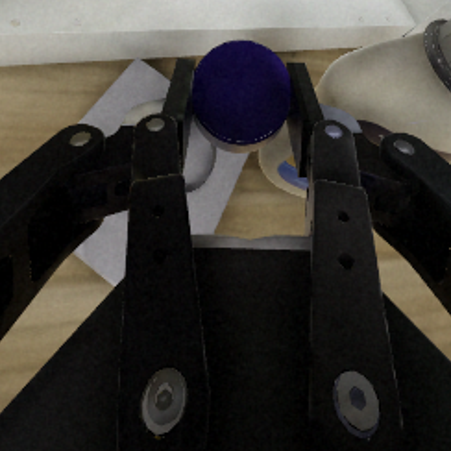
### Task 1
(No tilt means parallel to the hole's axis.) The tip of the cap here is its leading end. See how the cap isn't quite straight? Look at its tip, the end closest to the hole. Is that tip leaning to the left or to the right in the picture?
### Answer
Right
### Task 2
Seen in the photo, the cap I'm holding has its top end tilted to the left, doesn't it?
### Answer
Yes
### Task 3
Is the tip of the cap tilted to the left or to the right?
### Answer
The tip is tilted to the right.
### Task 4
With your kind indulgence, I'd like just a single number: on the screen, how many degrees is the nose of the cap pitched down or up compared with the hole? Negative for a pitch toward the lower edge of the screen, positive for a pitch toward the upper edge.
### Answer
+6°
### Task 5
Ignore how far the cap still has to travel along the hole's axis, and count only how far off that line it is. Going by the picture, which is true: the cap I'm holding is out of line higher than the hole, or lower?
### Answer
lower
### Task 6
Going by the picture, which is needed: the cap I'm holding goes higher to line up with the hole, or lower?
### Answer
higher
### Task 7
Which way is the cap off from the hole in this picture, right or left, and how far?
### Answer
Right, 5.3 mm
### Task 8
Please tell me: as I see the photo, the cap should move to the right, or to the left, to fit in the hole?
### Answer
To the left
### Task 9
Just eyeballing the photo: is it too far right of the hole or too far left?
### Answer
It's too far right.
